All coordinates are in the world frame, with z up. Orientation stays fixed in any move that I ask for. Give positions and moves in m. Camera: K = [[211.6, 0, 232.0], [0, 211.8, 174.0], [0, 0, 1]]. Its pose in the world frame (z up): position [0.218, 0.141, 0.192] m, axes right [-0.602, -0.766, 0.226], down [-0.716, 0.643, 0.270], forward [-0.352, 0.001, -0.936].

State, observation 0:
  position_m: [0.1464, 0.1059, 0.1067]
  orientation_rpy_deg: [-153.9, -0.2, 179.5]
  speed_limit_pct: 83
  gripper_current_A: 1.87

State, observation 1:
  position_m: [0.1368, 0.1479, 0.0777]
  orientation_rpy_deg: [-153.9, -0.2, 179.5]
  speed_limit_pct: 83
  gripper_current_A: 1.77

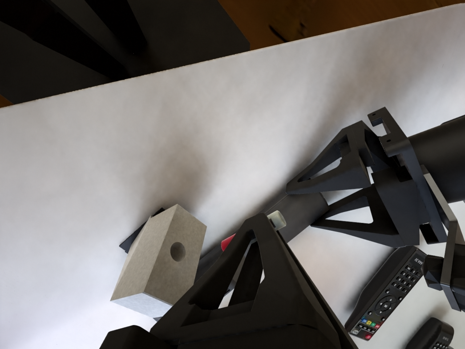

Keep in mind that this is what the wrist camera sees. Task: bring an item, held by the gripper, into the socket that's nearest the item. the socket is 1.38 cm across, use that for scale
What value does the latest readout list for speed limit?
83%

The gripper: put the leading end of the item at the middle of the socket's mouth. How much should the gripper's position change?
[0.0112, 0.0299, -0.0180]

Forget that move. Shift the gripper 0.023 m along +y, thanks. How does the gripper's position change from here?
[0.0000, 0.0230, 0.0000]
